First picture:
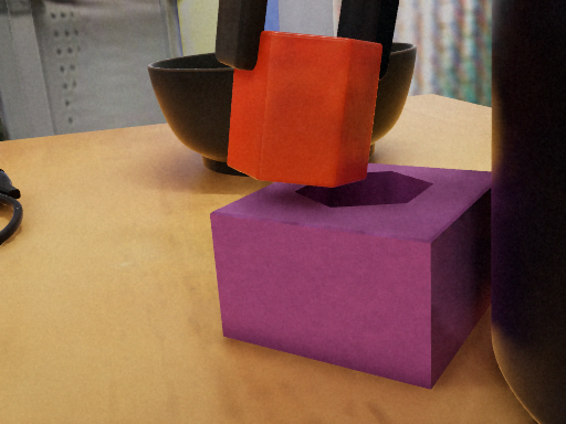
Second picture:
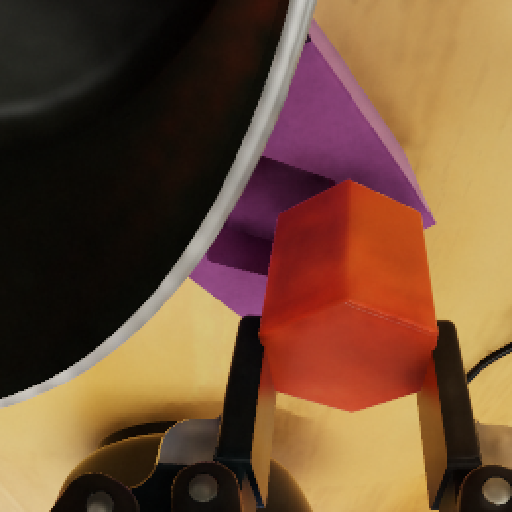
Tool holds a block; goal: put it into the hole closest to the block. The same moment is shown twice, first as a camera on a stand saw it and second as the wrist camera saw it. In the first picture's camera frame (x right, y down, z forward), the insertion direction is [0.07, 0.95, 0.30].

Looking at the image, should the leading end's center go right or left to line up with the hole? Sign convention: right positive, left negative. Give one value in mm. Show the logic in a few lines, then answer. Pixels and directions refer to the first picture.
Leading end at [296, 173], hole at [363, 187]
Gap along the axis ≈ 7.7 mm
Pushed straight in, it lands at [298, 197]
Its miss has a component of 66.0 px left
Scale that way ≈ 3.25 px/mm
Offset = 66.0 / 3.25 = 20.3 mm
Answer: 20.3
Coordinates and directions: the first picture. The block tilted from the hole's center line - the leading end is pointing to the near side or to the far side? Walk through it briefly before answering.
If it were straight, the block would be seen about 76° from end-on
It's seen about 80° from end-on
Its back end leans 80 - 76 = 4° to the far side, so its leading end points to the near side
Answer: Near side
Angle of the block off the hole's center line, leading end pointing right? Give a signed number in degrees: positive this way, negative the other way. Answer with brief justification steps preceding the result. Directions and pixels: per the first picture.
Leading end at [296, 173]
30 mm back along its center line: [306, 71]
If it were straight, that would be at [289, 72]
The difference has a component of 16.6 px right
At about 3.46 px/mm, that's 16.6 / 3.46 = 4.8 mm
Its back end leans asin(4.8 / 30) = 9° that way, so its leading end points left
Answer: -9
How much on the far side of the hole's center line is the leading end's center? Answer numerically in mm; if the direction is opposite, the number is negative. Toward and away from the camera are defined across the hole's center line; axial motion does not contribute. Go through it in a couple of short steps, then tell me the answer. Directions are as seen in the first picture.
The first picture: leading end at [296, 173], hole at [363, 187]
The second picture: leading end at [350, 242], hole at [267, 222]
Let g be the gap along the axis, d the offset away from the first picture's camera, and s the offset to the right in the first picture
s ≈ -20.3 mm
In the first picture it looks 5.1 mm out along the axis: 0.96 g + 0.27 d + 0.01 s = 5.1
In the second picture it looks 7.3 mm out along the axis: 0.64 g + 0.68 d - 0.36 s = 7.3
Solving: g = 7.5 mm, d = -7.1 mm
Answer: -7.1
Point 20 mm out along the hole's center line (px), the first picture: [361, 124]
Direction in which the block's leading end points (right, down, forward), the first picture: [-0.09, 0.97, 0.23]
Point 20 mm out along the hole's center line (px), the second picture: [273, 275]
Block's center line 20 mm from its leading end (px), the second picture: [349, 298]
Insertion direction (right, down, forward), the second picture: [-0.20, -0.73, 0.65]
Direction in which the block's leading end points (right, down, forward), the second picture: [-0.03, -0.74, 0.67]
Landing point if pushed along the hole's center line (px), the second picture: [345, 224]
